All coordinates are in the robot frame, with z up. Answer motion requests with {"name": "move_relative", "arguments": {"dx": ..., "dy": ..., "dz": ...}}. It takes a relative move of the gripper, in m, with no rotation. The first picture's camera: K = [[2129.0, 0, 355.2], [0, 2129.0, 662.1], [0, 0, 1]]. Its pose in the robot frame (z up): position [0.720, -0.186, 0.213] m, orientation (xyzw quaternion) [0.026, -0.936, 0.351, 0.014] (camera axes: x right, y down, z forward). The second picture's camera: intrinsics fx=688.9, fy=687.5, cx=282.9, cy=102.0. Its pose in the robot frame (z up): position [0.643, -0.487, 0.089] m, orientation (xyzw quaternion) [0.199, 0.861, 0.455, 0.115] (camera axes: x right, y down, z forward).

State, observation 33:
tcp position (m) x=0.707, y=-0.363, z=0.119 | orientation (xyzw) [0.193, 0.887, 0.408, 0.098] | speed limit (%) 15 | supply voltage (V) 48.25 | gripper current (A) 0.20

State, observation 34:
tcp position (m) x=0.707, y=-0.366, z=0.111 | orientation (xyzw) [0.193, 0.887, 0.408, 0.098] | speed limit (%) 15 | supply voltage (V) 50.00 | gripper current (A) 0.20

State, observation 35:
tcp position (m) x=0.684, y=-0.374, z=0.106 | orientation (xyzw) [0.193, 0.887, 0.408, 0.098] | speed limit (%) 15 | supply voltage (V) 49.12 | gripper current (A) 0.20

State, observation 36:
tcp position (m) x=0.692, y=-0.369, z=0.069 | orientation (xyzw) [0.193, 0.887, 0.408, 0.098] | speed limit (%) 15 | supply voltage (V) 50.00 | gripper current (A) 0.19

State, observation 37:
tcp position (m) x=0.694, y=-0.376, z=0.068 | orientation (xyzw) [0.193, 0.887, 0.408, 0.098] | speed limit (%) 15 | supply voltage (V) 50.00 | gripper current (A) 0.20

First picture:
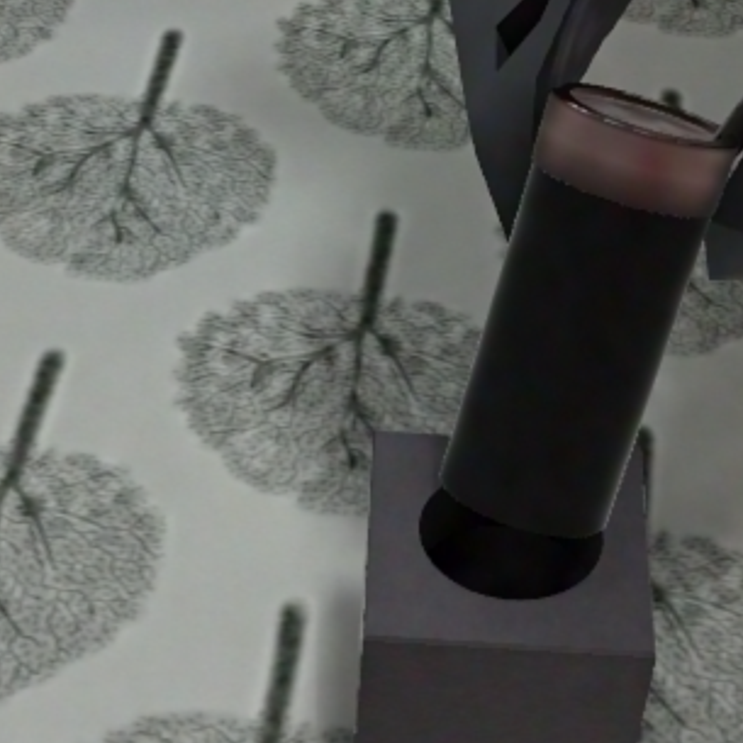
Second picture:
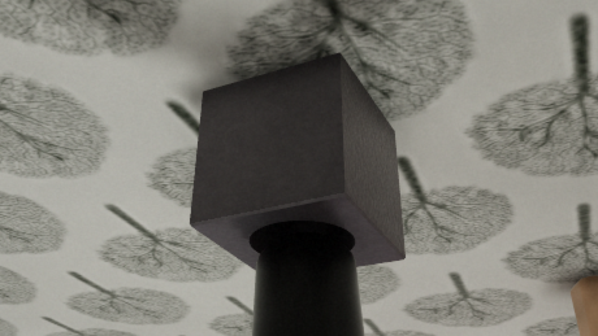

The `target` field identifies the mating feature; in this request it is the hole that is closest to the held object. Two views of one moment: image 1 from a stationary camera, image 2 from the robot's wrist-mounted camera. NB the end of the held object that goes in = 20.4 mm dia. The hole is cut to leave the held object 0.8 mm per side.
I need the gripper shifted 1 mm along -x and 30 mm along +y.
{"name": "move_relative", "arguments": {"dx": -0.001, "dy": 0.030, "dz": 0.000}}

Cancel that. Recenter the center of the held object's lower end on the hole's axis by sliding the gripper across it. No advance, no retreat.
{"name": "move_relative", "arguments": {"dx": 0.001, "dy": 0.000, "dz": 0.000}}
